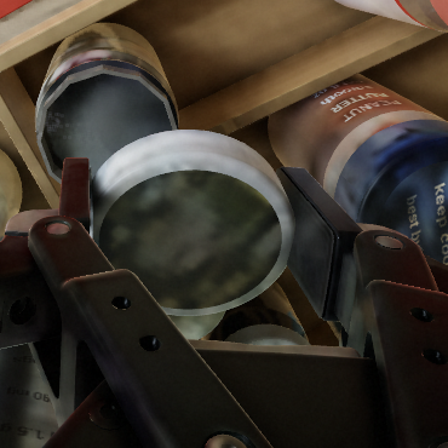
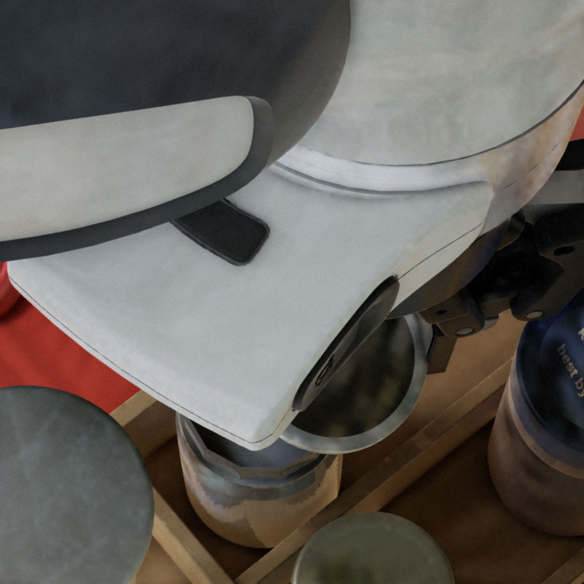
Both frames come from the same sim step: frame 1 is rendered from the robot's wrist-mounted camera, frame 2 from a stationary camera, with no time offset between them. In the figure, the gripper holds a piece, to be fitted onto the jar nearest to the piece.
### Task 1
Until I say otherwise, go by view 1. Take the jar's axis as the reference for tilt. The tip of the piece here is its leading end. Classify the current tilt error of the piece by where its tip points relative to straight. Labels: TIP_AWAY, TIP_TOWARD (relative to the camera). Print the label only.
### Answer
TIP_TOWARD
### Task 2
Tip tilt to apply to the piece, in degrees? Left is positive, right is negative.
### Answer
+2.5°
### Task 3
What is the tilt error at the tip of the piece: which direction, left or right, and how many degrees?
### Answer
Right, 2.5°
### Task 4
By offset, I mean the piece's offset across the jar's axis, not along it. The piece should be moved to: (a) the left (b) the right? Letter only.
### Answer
a
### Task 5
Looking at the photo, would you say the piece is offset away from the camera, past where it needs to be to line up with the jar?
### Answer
Yes
